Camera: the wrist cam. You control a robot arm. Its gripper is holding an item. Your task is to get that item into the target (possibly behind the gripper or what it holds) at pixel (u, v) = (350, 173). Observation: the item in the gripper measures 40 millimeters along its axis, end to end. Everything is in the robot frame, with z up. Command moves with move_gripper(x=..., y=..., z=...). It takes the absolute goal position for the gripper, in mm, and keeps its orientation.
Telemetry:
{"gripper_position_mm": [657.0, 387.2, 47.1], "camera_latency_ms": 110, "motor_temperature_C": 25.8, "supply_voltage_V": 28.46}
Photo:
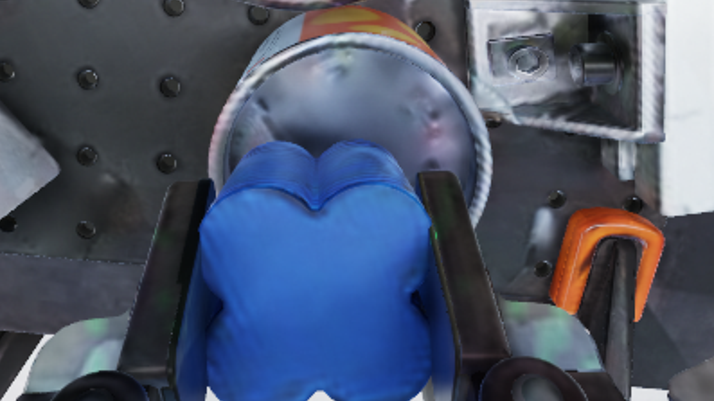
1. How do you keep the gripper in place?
move_gripper(x=657.0, y=387.2, z=47.1)
